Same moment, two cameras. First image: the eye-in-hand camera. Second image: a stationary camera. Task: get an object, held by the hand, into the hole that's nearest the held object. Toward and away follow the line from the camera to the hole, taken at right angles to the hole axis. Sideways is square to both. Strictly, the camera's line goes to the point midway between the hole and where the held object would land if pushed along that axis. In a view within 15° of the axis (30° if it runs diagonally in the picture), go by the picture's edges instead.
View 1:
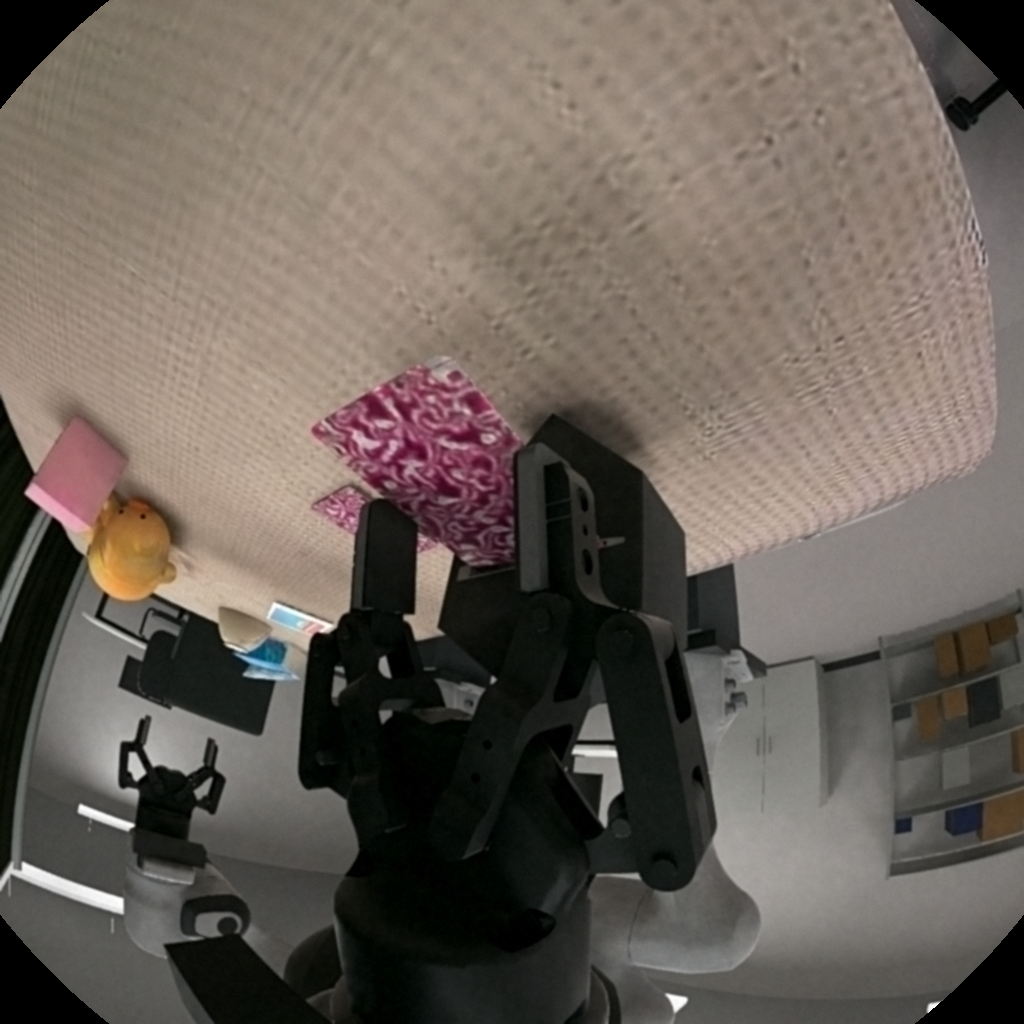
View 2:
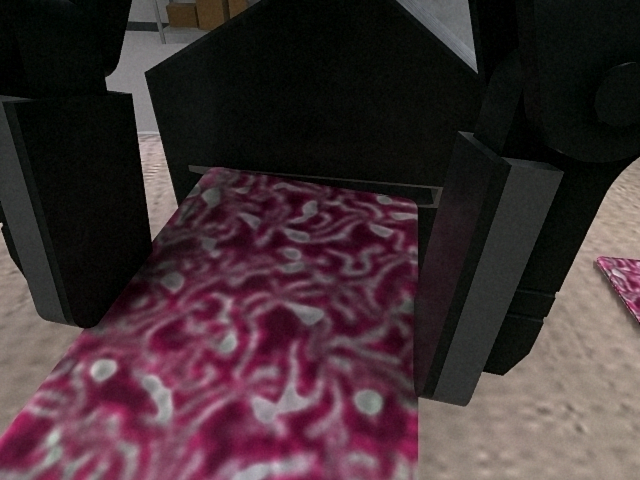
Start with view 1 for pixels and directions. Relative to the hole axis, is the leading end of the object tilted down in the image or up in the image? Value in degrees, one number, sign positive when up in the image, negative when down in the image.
-5
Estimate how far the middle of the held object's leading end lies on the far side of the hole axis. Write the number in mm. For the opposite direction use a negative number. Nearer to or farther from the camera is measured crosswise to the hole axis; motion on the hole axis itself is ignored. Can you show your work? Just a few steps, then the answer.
View 1: leading end at (534, 558), hole at (531, 555)
View 2: leading end at (311, 182), hole at (321, 188)
Let g be the gap along the axis, d the offset away from view 1's camera, and s the offset downward in view 1
s ≈ 0.3 mm
In view 1 it looks -1.3 mm out along the axis: 0.71 g + 0.7 d = -1.3
In view 2 it looks -3.0 mm across the axis (right is positive): 0.86 d + 0.51 s = -3.0
Solving: g = 1.8 mm, d = -3.7 mm
Answer: -3.7
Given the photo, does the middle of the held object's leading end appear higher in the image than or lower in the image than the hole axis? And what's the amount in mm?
Lower, 0.3 mm
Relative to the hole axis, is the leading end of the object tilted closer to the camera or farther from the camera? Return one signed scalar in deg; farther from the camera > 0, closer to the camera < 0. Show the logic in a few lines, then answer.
If it were straight, the object would be seen about 45° from end-on
It's seen about 44° from end-on
Its tail end leans 45 - 44 = 1° closer to the camera, so its leading end points farther from the camera
Answer: 1
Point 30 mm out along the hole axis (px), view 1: (481, 517)
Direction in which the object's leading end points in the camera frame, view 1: [0.54, 0.55, 0.64]
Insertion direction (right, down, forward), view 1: [0.60, 0.49, 0.63]
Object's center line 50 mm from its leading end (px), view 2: (251, 343)
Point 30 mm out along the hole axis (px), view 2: (304, 261)
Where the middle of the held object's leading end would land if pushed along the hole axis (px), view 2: (312, 179)
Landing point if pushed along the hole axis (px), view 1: (536, 560)
